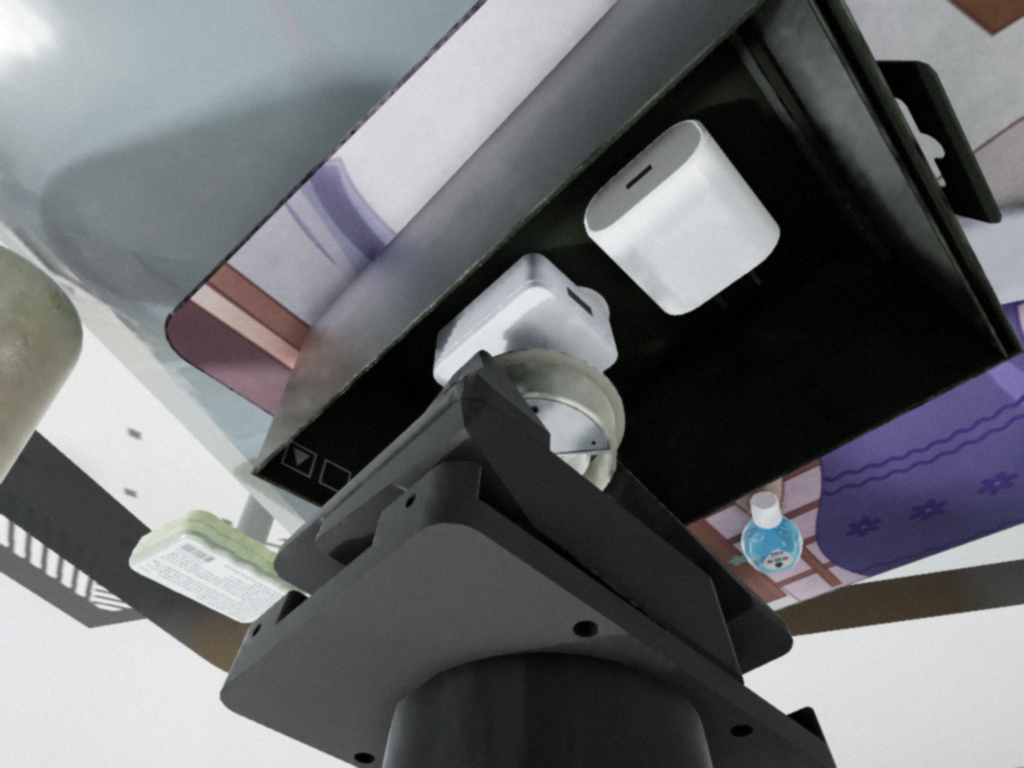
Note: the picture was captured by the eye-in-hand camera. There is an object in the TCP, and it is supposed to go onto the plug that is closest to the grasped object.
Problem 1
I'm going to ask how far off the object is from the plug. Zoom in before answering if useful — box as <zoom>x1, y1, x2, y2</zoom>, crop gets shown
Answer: <zoom>330, 200, 740, 610</zoom>
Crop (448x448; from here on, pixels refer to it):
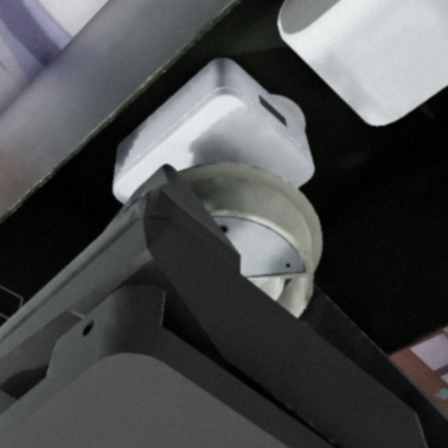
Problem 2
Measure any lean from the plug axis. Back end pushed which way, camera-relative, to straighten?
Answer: Away from the camera.
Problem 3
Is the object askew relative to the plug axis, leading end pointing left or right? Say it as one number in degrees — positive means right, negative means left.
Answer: +5
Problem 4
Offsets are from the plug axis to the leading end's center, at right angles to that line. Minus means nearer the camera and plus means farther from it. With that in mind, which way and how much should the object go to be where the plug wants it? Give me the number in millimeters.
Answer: -5.9 mm
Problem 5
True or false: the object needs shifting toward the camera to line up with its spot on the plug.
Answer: True
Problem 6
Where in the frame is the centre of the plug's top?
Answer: x=212, y=182
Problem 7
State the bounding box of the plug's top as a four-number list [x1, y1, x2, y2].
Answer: [103, 86, 323, 258]
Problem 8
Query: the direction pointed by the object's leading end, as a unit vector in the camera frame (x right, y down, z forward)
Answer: [0.07, -0.57, 0.82]
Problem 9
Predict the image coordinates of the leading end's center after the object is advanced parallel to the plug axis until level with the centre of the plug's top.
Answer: x=222, y=195
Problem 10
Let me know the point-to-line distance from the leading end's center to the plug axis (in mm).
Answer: 6.5 mm
